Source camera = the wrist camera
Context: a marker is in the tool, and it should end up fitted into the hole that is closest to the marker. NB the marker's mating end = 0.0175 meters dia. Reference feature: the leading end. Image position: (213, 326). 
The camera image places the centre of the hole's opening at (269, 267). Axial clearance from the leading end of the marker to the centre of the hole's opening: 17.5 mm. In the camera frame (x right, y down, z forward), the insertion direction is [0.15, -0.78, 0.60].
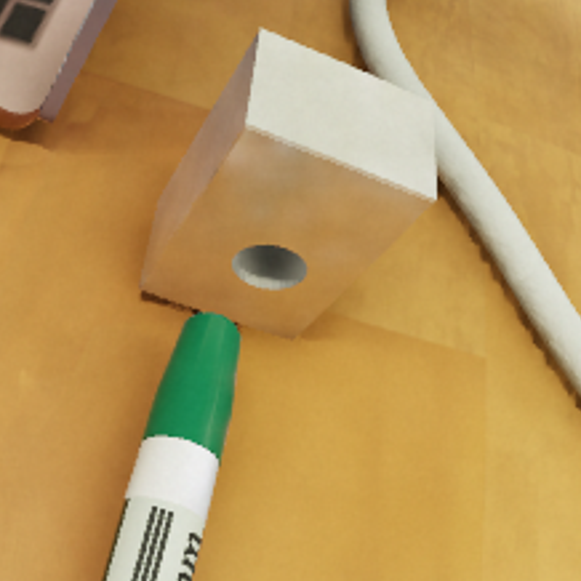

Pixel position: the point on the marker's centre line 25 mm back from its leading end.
(187, 418)
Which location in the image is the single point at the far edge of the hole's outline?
(265, 288)
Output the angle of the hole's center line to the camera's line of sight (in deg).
55
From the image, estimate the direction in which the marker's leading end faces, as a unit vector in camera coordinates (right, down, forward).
[0.25, -0.75, 0.62]
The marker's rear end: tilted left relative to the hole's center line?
yes
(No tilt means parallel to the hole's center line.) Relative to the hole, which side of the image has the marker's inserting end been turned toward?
Right
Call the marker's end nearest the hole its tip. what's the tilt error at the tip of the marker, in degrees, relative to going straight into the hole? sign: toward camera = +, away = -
-2°
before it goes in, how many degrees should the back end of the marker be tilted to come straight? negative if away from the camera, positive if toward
-2°
